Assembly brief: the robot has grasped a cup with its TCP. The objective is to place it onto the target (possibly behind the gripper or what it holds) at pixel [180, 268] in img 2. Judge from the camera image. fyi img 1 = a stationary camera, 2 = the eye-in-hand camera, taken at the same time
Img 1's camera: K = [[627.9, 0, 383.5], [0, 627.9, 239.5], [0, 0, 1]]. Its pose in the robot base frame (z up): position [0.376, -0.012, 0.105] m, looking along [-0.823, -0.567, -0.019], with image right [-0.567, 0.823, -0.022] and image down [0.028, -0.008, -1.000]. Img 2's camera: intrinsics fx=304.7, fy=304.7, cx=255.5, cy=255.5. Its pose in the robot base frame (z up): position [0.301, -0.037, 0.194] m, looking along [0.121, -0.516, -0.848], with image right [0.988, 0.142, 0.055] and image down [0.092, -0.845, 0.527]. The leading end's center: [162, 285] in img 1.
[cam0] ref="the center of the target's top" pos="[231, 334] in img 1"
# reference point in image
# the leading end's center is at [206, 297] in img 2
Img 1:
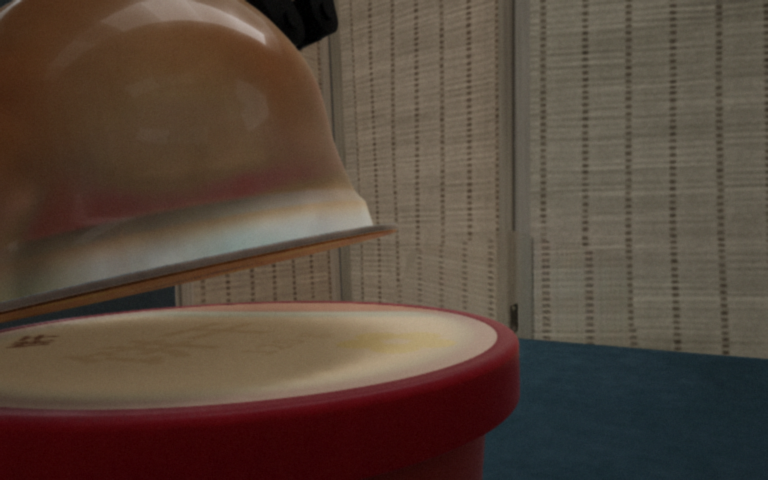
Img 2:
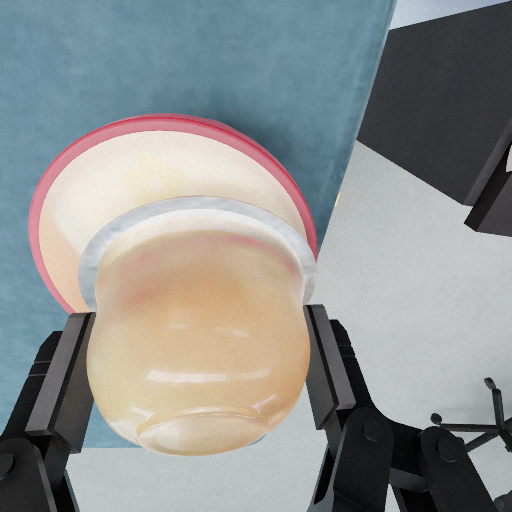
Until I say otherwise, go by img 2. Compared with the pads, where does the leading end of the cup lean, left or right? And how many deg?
Left, 0.2°
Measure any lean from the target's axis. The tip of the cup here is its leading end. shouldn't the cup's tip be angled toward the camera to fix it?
no
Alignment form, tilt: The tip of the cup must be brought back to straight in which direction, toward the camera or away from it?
The tip must be brought back 9.9° away from the camera.
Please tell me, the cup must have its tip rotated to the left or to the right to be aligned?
To the right.
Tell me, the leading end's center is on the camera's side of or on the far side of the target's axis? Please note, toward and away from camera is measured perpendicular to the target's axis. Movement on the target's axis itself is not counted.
Far side
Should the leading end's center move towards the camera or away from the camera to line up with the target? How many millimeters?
Towards, 4.0 mm
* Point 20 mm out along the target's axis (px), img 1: [228, 239]
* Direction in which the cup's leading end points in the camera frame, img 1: [0.22, 0.97, -0.01]
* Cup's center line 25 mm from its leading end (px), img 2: [206, 351]
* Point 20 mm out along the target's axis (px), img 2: [171, 298]
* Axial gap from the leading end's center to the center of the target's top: 11.3 mm
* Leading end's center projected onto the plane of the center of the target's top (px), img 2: [208, 280]
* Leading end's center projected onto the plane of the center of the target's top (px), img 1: [164, 341]
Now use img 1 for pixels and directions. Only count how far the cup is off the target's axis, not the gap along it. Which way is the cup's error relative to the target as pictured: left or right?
Left
